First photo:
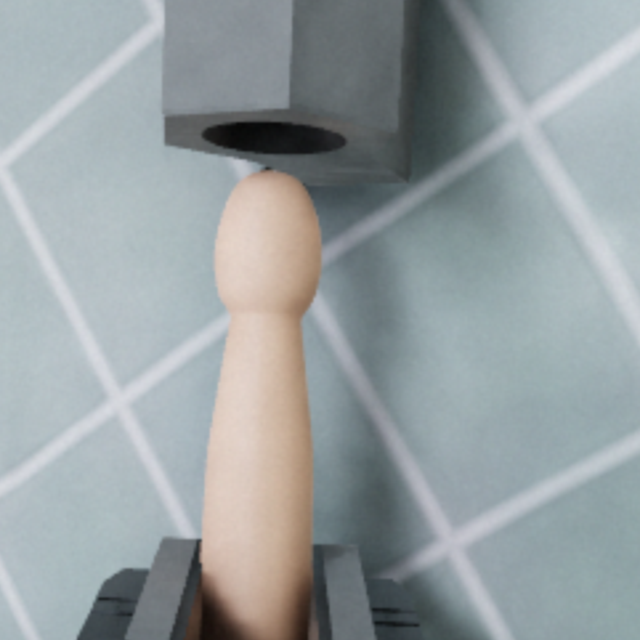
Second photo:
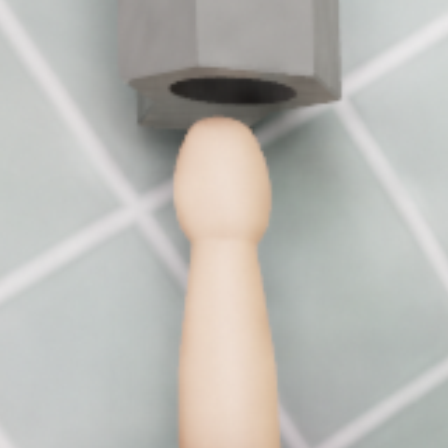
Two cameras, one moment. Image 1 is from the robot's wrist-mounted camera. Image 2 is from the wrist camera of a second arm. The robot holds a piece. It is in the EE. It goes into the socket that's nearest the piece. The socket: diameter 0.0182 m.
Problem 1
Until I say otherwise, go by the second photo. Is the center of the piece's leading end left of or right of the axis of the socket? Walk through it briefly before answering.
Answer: Leading end at [220, 118], socket at [233, 91]
Gap along the axis ≈ 3.5 mm
Pushed straight in, it lands at [219, 94]
Its miss has a component of 14.0 px left
Scale that way ≈ 7.04 px/mm
Offset = 14.0 / 7.04 = 2.0 mm
Answer: Left
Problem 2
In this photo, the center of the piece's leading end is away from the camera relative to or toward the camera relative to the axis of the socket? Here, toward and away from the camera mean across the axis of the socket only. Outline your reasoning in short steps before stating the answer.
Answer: The second photo: leading end at [220, 118], socket at [233, 91]
The first photo: leading end at [271, 172], socket at [274, 139]
Let g be the gap along the axis, d the offset away from the second photo's camera, and s the offset to the right in the second photo
s ≈ -2.0 mm
In the second photo it looks 3.9 mm out along the axis: 0.98 g + 0.21 d = 3.9
In the first photo it looks -0.1 mm across the axis (right is positive): 0.62 d + 0.79 s = -0.1
Solving: g = 3.5 mm, d = 2.4 mm
Answer: Away
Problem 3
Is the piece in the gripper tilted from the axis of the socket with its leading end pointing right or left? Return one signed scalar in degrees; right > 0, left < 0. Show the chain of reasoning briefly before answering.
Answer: Leading end at [220, 118]
30 mm back along its center line: [226, 326]
If it were straight, that would be at [227, 326]
The difference has a component of 1.1 px left
At about 6.92 px/mm, that's 1.1 / 6.92 = 0.2 mm
Its rear end leans asin(0.2 / 30) = 0° that way
Answer: 0
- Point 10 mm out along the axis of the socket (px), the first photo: [270, 221]
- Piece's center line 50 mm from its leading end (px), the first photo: [256, 557]
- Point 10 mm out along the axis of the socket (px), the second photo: [235, 161]
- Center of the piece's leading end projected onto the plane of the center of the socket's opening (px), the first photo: [272, 144]
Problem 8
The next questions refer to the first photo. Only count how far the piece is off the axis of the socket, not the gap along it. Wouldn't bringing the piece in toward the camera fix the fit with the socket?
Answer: Yes
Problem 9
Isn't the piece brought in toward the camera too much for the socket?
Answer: No
